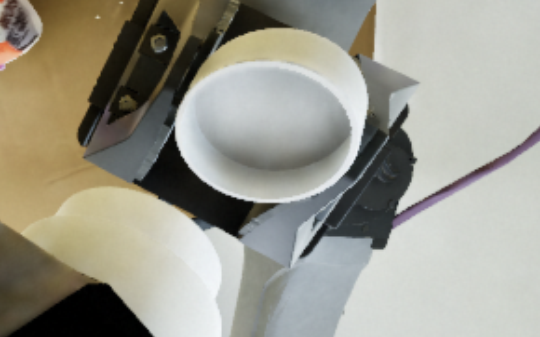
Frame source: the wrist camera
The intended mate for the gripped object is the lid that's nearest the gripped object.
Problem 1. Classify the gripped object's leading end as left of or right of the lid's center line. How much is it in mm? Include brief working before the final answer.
Leading end at (132, 256), lid at (258, 140)
Gap along the axis ≈ 35.4 mm
Pushed straight in, it lands at (197, 125)
Its miss has a component of 62.1 px left
Scale that way ≈ 5.18 px/mm
Offset = 62.1 / 5.18 = 12.0 mm
Answer: 12.0 mm left
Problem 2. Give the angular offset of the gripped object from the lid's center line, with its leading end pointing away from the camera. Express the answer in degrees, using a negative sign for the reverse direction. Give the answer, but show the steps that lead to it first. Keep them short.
Leading end at (132, 256)
10 mm back along its center line: (108, 302)
If it were straight, that would be at (108, 305)
The difference has a component of 2.5 px towards the camera
At about 3.02 px/mm, that's 2.5 / 3.02 = 0.8 mm
Its rear end leans asin(0.8 / 10) = 5° that way, so its leading end points away from the camera
Answer: 5
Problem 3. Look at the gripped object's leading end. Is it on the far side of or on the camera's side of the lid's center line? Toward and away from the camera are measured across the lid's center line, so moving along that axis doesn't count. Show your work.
Leading end at (132, 256), lid at (258, 140)
Gap along the axis ≈ 35.4 mm
Pushed straight in, it lands at (197, 125)
Its miss has a component of 6.1 px away from the camera
Scale that way ≈ 4.18 px/mm
Offset = 6.1 / 4.18 = 1.5 mm
Answer: Far side
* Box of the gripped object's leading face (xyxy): [55, 187, 221, 314]
